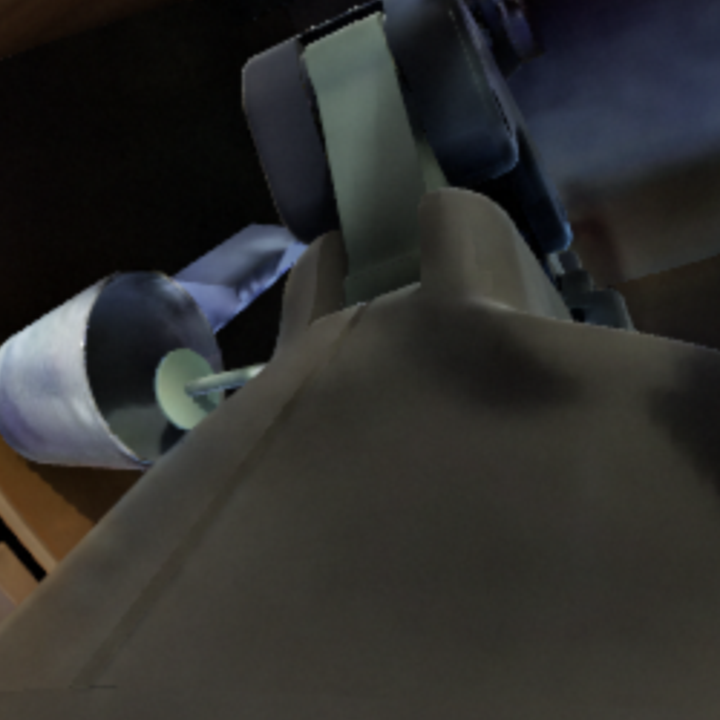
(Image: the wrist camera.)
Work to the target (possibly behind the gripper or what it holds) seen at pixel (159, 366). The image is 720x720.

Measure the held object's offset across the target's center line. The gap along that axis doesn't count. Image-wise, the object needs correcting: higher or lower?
Higher
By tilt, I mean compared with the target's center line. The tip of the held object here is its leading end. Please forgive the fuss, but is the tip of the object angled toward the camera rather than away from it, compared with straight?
No
